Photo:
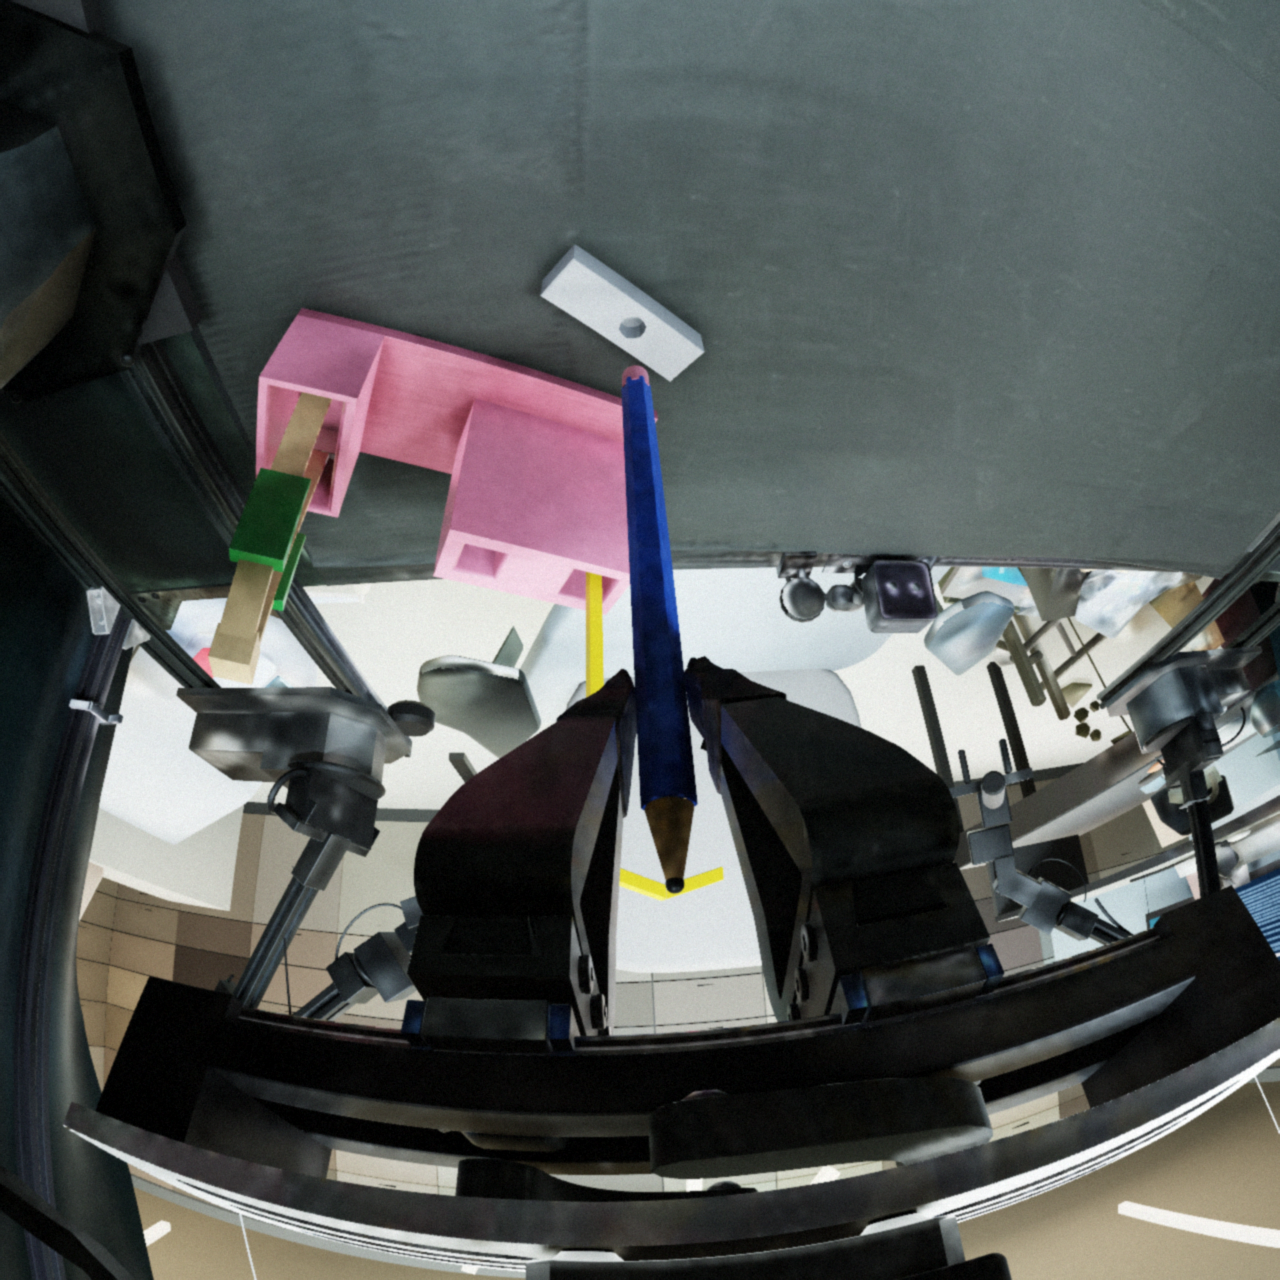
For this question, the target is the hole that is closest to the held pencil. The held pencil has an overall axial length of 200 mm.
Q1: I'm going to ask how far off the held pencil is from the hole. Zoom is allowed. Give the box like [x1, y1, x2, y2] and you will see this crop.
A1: [550, 260, 700, 410]
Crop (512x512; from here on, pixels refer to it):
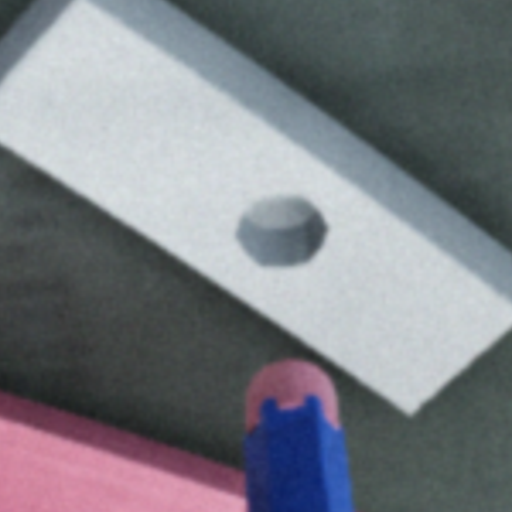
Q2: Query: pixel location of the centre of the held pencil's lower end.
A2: (290, 396)
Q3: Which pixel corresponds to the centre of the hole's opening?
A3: (281, 231)
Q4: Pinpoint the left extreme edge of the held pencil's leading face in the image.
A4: (245, 399)
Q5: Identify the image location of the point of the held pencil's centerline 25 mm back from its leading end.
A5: (298, 495)
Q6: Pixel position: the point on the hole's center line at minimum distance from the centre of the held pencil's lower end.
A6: (292, 377)
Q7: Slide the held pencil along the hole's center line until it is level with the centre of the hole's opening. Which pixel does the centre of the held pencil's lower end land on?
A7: (279, 248)
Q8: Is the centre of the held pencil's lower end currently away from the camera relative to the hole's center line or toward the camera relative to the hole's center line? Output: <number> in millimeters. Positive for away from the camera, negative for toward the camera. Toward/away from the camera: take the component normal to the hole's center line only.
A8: 2.6
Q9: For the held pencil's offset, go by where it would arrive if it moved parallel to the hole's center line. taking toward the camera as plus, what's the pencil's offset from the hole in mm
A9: -2.6 mm
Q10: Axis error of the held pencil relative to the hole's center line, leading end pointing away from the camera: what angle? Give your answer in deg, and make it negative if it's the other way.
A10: 10
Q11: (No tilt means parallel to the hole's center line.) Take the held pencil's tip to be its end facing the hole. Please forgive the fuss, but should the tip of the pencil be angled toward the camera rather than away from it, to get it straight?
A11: Yes
